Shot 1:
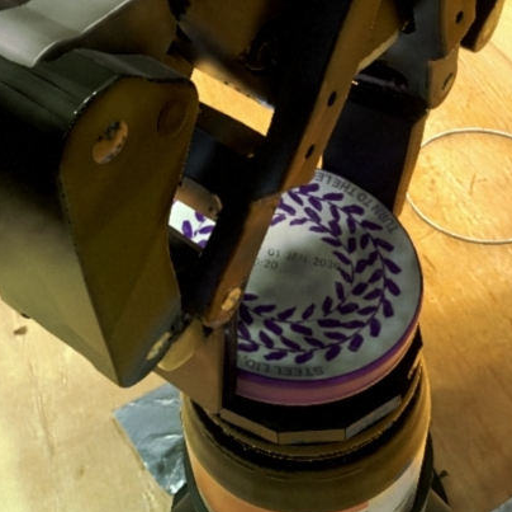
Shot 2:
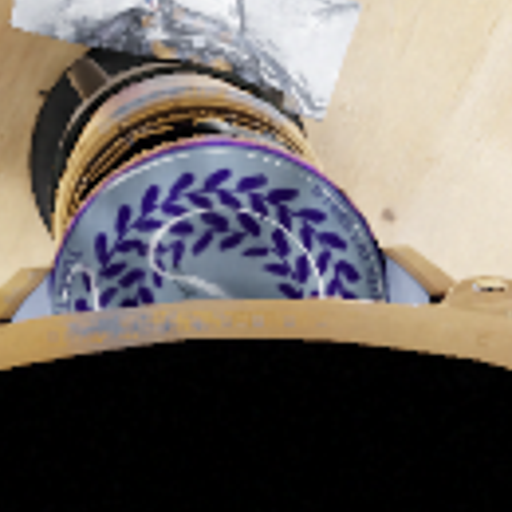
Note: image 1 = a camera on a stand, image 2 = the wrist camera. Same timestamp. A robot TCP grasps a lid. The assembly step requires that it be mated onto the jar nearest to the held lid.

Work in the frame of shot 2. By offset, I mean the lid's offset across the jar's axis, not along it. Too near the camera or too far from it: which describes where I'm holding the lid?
Too far from it.
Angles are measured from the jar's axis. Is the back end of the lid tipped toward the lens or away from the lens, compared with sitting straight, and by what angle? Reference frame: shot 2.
Toward the lens, 10°
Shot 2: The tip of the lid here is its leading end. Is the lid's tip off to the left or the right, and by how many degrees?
The right, 3°
